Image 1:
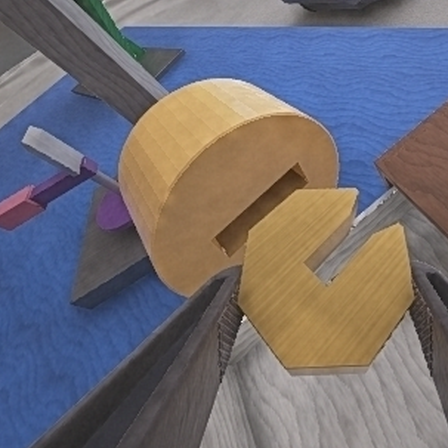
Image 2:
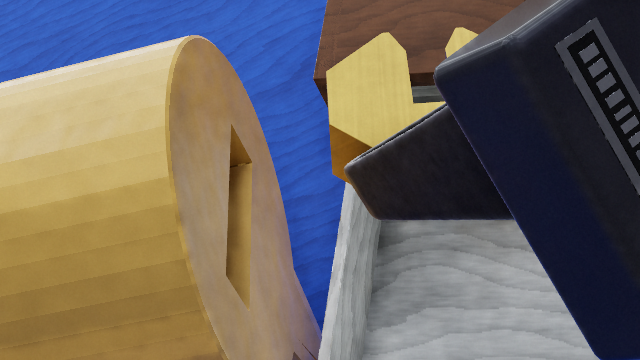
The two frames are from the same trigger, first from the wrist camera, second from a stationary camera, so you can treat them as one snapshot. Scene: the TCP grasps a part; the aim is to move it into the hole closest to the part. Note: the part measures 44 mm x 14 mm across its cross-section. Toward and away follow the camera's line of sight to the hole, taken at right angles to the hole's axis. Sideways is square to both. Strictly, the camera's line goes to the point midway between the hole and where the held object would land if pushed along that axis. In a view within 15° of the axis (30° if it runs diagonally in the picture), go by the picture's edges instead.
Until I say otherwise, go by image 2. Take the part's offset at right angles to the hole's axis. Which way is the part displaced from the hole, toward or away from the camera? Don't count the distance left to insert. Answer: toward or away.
toward

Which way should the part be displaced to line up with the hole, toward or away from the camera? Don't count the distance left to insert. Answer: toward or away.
away

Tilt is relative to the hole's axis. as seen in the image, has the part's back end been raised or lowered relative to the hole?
it's been lowered.

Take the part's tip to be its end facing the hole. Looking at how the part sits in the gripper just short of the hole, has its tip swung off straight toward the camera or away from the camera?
Its tip has swung 11° toward the camera.

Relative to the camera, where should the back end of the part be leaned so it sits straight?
Toward the camera

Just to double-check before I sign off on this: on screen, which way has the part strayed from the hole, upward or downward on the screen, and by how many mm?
Upward, 16 mm

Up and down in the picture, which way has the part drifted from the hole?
Up

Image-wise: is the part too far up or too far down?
Too far up
